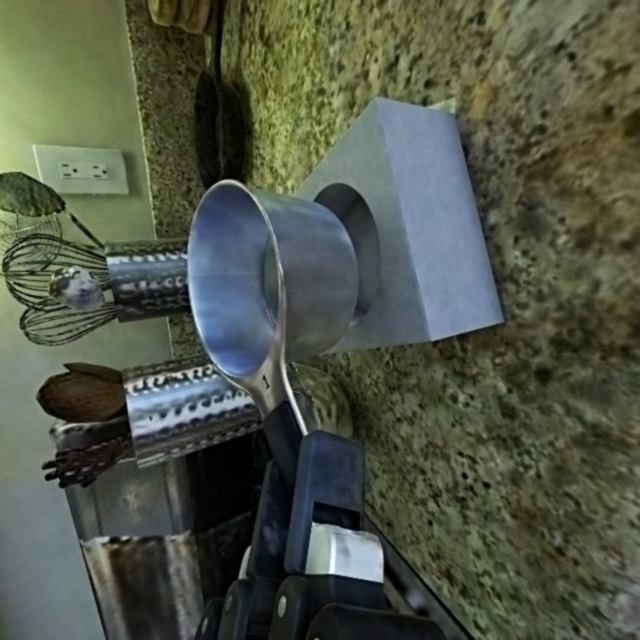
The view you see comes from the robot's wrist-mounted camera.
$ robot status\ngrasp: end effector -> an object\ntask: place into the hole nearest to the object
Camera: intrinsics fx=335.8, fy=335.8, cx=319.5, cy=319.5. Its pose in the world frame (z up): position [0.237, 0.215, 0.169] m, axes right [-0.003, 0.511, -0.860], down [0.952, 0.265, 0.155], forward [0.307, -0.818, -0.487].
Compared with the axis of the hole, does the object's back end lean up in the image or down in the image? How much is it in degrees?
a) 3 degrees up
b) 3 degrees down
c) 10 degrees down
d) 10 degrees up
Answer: a
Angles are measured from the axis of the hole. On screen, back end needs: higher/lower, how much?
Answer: Lower, 3°
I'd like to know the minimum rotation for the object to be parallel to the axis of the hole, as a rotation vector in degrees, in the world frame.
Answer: [11, 6, 0]
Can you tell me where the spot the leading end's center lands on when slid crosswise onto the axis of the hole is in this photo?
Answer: [292, 261]
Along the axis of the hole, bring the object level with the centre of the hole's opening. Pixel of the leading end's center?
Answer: [348, 275]
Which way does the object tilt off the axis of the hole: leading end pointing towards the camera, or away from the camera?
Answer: away
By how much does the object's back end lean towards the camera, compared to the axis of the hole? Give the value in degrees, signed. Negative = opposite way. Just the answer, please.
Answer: 12
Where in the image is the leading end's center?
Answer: [304, 280]
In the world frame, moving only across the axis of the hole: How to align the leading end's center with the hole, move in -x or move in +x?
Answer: -x
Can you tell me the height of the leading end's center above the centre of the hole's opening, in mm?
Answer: 28.7 mm
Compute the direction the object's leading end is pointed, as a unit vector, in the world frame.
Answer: [0.10, -0.19, -0.98]
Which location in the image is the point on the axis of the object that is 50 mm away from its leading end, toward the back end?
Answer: [216, 284]
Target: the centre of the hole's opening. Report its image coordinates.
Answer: [334, 257]
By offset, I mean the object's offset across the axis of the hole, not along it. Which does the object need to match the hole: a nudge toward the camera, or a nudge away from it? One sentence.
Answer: It needs a nudge away from the camera.
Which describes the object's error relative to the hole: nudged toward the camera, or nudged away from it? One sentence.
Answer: It's nudged toward the camera.
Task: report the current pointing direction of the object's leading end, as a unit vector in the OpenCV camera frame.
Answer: [0.74, -0.11, 0.66]
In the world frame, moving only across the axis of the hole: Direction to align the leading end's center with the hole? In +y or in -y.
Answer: -y
